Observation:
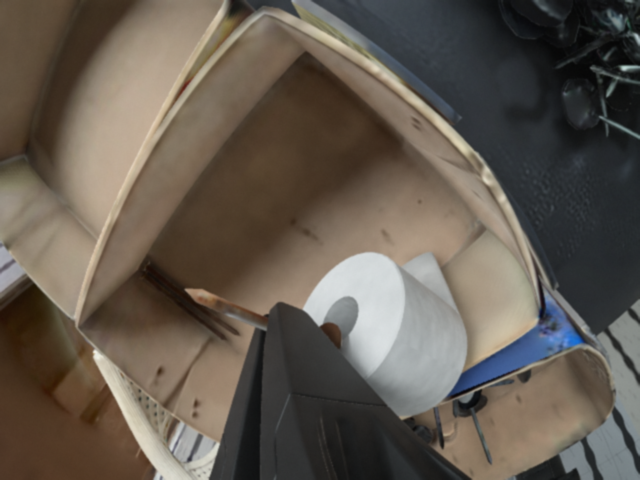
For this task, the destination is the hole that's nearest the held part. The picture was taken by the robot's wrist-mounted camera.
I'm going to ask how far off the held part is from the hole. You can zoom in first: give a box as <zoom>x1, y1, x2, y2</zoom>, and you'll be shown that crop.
<zoom>140, 210, 400, 470</zoom>
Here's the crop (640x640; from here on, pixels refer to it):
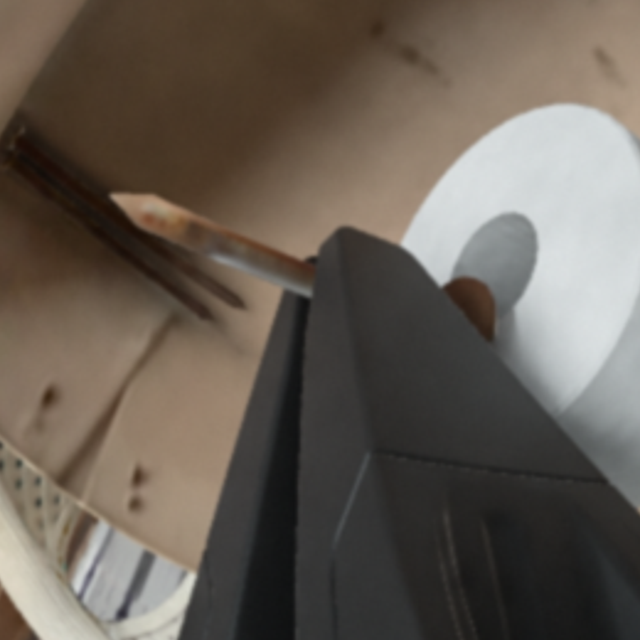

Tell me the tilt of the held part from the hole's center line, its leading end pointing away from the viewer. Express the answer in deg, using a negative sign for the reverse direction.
0.7

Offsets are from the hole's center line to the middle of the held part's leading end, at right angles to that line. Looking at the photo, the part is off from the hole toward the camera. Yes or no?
Yes

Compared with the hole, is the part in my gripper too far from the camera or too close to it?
It's too close to the camera.

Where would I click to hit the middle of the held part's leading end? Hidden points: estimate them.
[461, 337]

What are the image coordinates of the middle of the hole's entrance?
[491, 269]

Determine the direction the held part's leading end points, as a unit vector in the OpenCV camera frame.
[0.77, 0.45, 0.45]

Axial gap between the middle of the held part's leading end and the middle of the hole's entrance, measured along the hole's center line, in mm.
2.9 mm

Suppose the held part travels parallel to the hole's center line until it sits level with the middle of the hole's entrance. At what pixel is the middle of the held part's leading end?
[478, 345]
